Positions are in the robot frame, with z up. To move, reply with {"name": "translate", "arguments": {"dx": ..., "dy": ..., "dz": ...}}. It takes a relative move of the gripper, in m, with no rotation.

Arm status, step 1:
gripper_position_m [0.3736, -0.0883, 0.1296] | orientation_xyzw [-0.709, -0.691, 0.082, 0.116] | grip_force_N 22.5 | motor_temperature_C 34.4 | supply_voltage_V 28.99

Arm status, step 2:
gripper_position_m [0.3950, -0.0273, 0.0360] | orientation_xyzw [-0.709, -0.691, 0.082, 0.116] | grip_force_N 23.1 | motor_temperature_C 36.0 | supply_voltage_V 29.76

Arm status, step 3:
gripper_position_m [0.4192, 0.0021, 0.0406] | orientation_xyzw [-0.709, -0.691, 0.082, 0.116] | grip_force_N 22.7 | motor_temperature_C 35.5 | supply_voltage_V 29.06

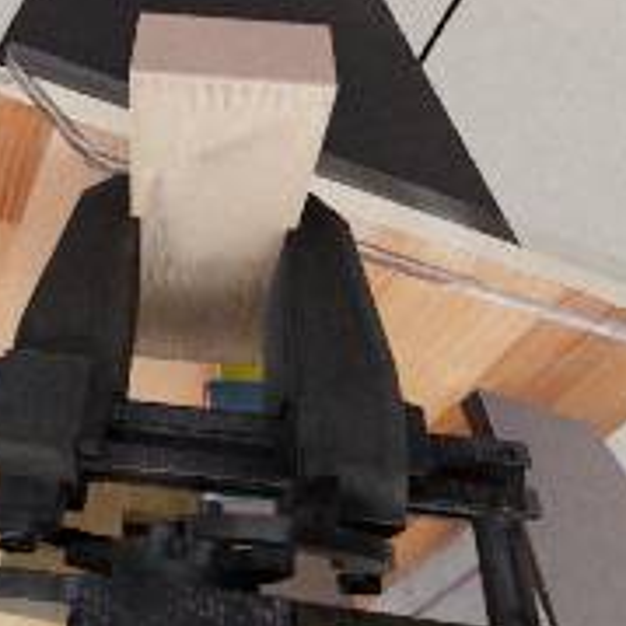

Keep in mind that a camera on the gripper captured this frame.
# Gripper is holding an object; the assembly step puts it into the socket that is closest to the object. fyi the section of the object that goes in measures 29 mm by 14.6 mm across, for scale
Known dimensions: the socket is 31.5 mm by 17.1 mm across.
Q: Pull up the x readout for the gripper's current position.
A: 0.4192 m
